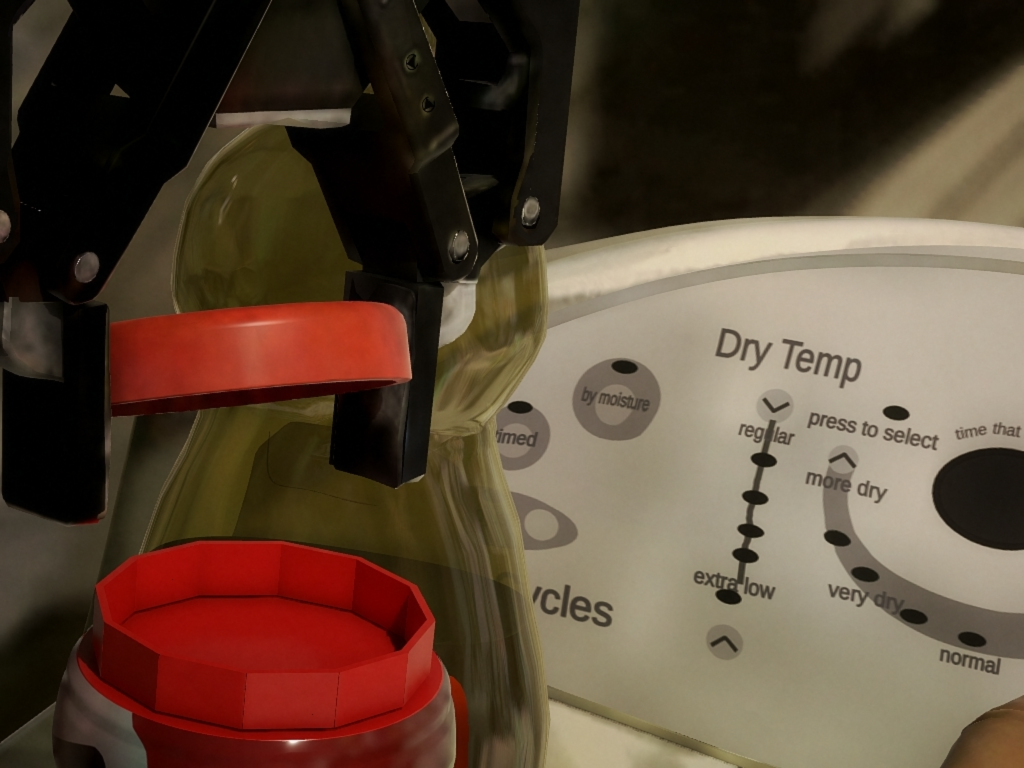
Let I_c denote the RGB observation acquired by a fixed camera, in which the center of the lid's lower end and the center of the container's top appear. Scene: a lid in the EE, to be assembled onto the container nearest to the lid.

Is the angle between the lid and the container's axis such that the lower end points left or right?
Right

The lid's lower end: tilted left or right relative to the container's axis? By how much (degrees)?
10 degrees right

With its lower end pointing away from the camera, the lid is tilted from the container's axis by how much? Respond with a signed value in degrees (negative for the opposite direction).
-21

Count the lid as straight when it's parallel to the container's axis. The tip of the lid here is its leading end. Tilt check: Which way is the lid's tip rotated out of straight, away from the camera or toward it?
The tip is rotated 21° toward the camera.

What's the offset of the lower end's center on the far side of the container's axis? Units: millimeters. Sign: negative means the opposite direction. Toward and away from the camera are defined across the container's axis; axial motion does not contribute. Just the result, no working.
16.1

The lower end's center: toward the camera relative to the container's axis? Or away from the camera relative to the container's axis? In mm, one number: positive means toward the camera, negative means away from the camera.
-16.1
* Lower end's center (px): [226, 400]
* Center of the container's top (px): [265, 602]
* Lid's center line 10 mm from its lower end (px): [220, 343]
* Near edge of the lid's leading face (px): [211, 394]
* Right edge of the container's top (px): [433, 612]
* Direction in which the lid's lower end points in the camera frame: [0.10, 0.99, -0.04]
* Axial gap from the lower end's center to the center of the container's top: 30.6 mm
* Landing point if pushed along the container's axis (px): [215, 563]
